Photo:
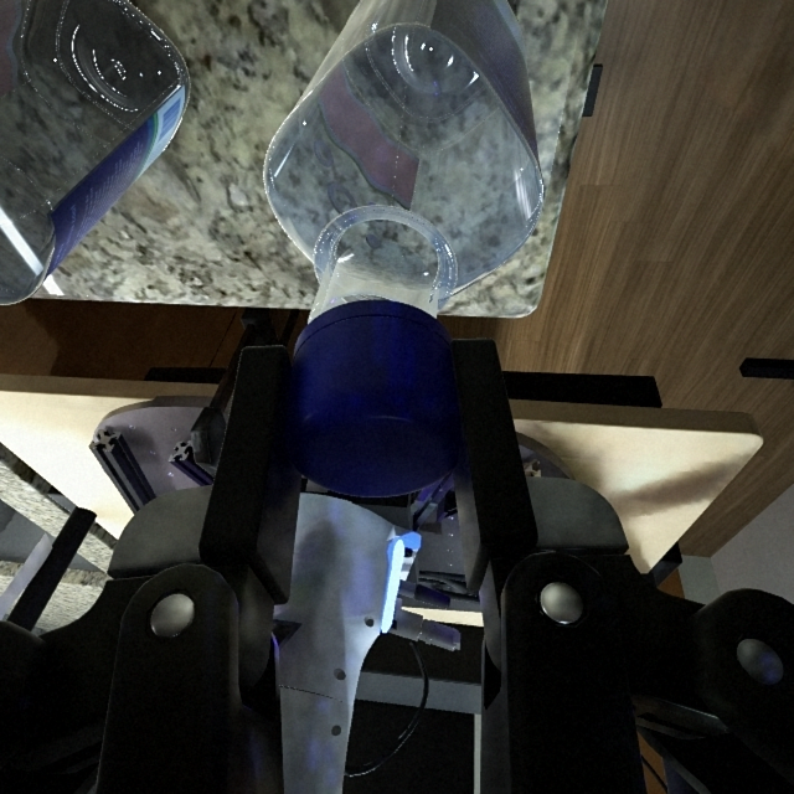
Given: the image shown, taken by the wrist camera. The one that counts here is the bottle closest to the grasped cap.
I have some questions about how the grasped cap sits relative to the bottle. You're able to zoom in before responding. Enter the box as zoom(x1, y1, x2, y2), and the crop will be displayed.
zoom(260, 250, 560, 550)
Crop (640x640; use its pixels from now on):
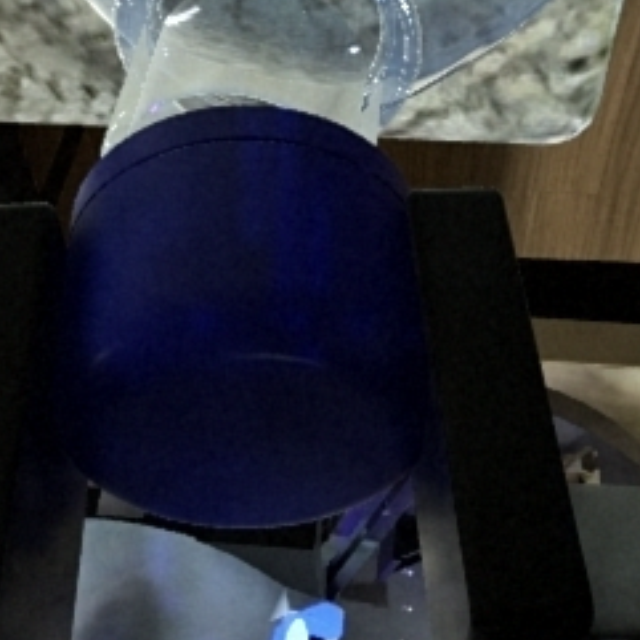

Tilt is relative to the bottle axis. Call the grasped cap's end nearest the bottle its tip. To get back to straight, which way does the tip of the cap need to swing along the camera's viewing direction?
Toward the camera

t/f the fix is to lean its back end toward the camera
false

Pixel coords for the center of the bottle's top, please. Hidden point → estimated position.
(235, 186)

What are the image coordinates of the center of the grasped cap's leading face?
(246, 237)

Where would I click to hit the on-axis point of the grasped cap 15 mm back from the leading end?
(247, 374)

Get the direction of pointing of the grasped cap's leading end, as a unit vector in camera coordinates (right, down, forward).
[-0.03, -0.77, 0.63]

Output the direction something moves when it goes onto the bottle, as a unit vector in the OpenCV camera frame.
[0.12, -0.77, 0.62]

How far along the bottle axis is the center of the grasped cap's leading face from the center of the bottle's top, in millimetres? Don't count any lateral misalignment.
6.2 mm

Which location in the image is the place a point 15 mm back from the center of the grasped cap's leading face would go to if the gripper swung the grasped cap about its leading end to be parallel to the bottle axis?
(218, 373)

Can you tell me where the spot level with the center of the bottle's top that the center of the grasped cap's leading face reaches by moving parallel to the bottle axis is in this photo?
(256, 188)

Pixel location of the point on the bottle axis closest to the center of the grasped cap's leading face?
(224, 234)
